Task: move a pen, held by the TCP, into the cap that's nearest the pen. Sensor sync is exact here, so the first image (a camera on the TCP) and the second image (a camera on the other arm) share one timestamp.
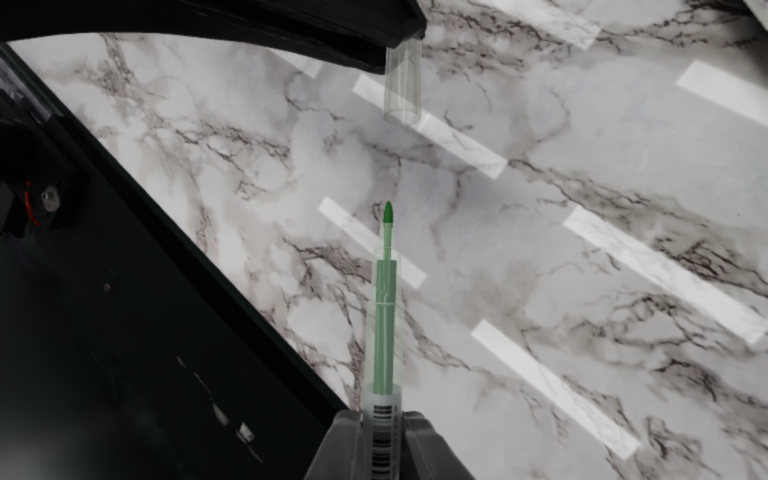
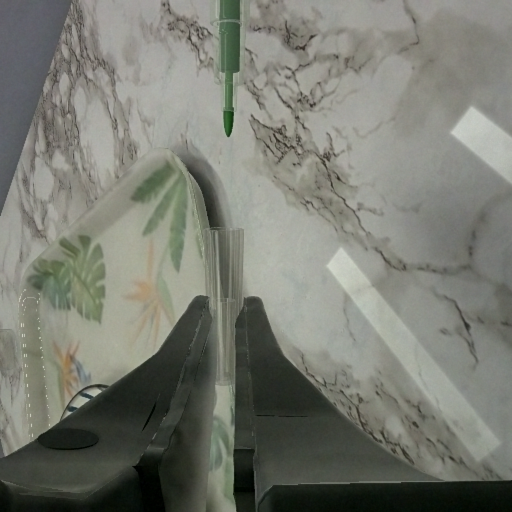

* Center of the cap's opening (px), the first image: x=402, y=118
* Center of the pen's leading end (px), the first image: x=388, y=200
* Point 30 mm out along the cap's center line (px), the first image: x=400, y=226
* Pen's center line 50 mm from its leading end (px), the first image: x=382, y=394
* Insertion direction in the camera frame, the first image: [0.03, -0.99, 0.11]
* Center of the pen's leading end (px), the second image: x=228, y=137
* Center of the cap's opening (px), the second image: x=223, y=229
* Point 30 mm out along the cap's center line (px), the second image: x=223, y=110
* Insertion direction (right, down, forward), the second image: [-0.01, 0.99, 0.13]
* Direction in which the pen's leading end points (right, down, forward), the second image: [-0.02, 0.99, 0.13]
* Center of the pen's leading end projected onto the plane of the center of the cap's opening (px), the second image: x=228, y=230
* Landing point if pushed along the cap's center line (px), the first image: x=390, y=118
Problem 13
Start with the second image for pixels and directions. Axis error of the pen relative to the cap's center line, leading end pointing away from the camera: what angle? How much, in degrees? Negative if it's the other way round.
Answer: 0
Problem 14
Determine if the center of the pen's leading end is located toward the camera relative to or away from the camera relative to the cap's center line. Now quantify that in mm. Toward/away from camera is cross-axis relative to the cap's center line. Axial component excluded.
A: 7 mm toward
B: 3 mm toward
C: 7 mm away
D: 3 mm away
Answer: B
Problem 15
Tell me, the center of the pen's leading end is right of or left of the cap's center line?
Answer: Right
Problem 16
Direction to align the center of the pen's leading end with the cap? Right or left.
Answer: Left
